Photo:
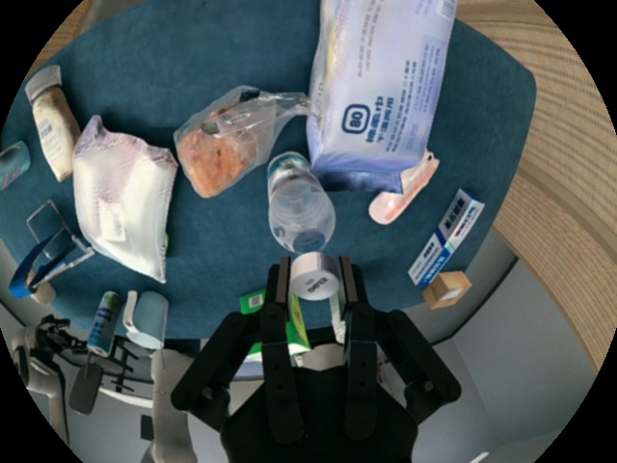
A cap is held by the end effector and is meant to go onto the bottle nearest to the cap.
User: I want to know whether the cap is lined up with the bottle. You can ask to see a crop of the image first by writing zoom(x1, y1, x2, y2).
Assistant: zoom(280, 220, 380, 320)
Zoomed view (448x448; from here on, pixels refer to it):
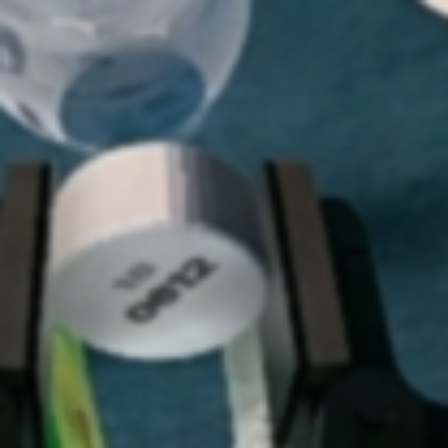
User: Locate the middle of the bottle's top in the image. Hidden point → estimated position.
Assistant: [149, 161]
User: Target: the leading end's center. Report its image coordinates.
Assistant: [157, 213]
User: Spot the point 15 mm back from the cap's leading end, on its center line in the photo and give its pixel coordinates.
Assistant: [160, 294]
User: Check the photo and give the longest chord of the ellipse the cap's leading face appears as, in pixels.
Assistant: 208 px
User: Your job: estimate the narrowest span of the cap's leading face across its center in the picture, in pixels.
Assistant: 140 px
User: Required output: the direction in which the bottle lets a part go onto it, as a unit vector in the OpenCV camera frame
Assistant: [-0.18, -0.61, 0.77]
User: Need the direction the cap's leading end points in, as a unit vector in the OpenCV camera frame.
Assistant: [-0.01, -0.62, 0.79]
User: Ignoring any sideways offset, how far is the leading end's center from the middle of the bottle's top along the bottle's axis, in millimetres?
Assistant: 14.2 mm
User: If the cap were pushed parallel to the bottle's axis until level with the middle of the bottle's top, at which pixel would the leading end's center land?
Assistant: [139, 147]
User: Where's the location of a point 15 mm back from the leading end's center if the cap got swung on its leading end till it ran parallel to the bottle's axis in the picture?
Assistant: [179, 293]
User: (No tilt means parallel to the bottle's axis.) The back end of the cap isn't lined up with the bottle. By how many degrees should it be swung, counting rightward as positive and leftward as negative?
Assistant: +10°
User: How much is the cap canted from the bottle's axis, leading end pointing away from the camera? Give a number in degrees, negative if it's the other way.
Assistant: 3
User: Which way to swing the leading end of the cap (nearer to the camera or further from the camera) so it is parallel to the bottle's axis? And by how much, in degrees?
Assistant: Nearer, 3°
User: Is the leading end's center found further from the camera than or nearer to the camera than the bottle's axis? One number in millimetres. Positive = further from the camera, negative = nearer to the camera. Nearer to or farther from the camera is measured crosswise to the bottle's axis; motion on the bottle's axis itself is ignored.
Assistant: -3.6
